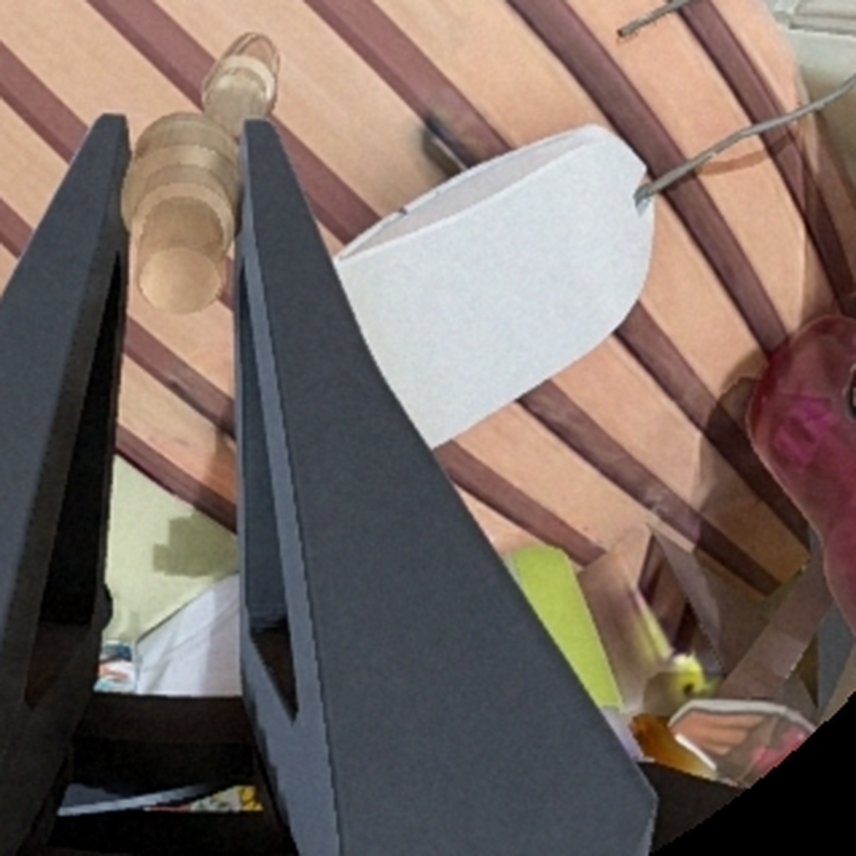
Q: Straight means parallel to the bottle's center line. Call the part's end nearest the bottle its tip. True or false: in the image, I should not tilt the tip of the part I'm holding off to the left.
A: True

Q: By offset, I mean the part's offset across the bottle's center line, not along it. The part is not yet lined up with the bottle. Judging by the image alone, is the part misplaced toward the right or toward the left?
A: Toward the left

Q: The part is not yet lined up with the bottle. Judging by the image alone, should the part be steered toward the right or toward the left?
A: Toward the right

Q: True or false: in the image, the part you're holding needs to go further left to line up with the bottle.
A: False

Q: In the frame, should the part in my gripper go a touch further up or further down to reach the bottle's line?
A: up

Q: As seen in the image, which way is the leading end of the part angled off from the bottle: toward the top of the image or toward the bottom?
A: top

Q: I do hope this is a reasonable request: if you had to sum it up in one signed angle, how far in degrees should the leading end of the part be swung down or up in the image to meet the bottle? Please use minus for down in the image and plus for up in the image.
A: -4°
